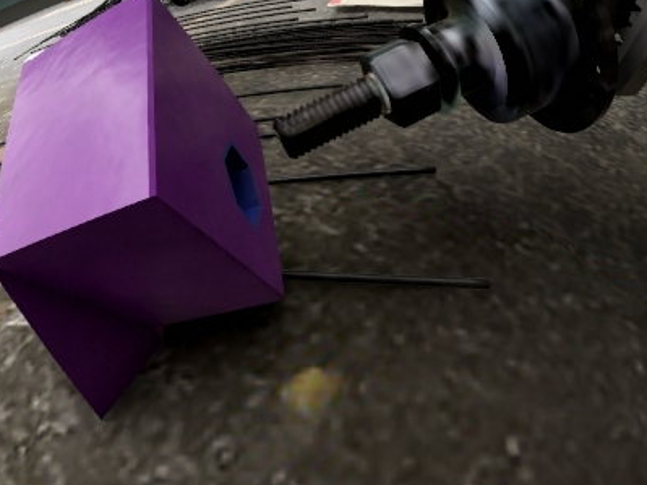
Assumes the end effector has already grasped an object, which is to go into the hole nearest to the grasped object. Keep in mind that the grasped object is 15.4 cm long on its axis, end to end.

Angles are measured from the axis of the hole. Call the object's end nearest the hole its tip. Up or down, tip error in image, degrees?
Down 9°
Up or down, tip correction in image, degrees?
Up 9°
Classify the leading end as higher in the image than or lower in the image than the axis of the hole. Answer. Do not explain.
Higher
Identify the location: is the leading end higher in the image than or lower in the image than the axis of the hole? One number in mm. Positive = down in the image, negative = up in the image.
-5
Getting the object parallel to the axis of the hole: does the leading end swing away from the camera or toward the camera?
Away
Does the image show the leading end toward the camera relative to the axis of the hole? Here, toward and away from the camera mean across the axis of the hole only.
Yes
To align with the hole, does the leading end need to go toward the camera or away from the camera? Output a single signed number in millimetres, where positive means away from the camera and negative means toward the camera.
2
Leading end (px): (281, 141)
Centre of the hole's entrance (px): (243, 184)
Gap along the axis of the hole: 9 mm
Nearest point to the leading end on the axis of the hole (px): (292, 168)
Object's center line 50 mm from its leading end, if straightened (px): (558, 61)
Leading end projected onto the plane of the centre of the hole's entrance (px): (231, 159)
